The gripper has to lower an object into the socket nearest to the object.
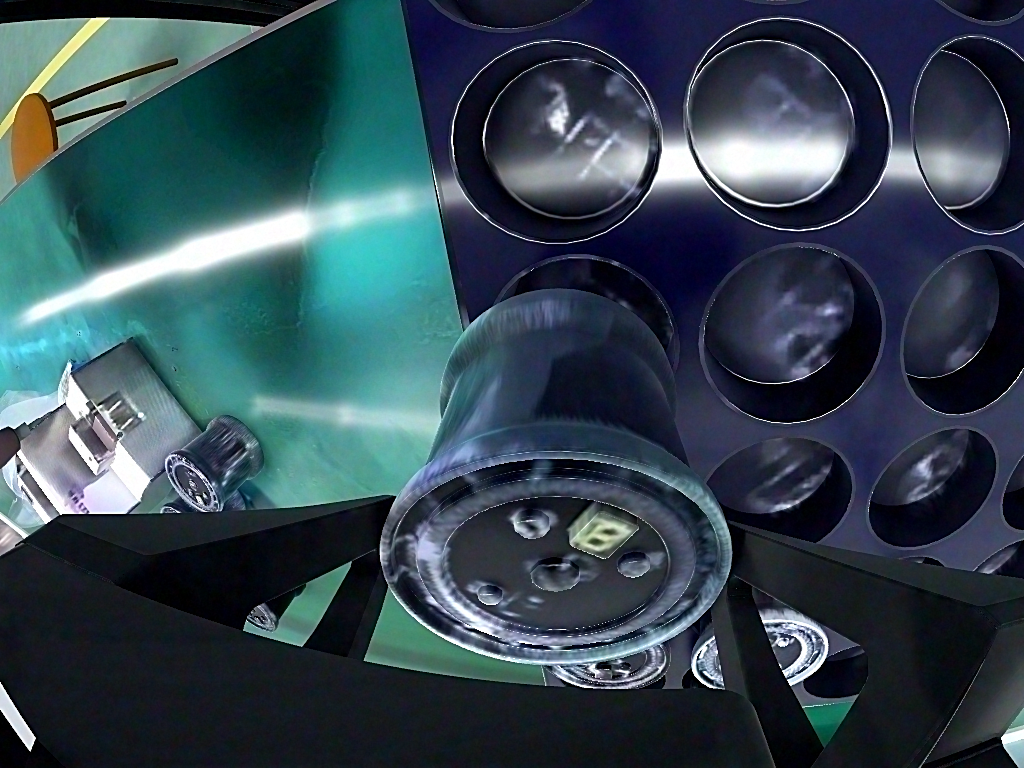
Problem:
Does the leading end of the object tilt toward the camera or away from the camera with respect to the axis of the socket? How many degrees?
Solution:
0°
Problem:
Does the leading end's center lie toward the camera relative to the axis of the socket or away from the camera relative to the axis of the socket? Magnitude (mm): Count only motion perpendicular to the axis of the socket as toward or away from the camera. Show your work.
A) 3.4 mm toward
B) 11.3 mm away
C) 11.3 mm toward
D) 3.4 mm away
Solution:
Leading end at (558, 393), socket at (580, 347)
Gap along the axis ≈ 44.9 mm
Pushed straight in, it lands at (580, 338)
Its miss has a component of 7.9 px toward the camera
Scale that way ≈ 2.34 px/mm
Offset = 7.9 / 2.34 = 3.4 mm
So: A
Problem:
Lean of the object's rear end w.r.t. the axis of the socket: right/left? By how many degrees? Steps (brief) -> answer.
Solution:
Leading end at (558, 393)
50 mm back along its center line: (556, 509)
If it were straight, that would be at (515, 496)
The difference has a component of 43.0 px right
At about 4.32 px/mm, that's 43.0 / 4.32 = 10.0 mm
Its rear end leans asin(10.0 / 50) = 12° that way, so its leading end points left
So: right, 12°
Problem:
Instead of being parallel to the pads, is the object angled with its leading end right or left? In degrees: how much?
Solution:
left, 1°
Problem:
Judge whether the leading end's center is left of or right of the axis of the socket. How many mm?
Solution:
left, 1.4 mm
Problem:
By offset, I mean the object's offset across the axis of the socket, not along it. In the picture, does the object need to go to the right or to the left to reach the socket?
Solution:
It needs to go to the right.
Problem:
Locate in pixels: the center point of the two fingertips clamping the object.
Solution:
(556, 537)
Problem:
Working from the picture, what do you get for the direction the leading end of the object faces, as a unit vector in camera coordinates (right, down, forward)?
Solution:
[0.08, -0.52, 0.85]
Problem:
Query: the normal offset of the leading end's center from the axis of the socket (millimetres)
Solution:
3.6 mm
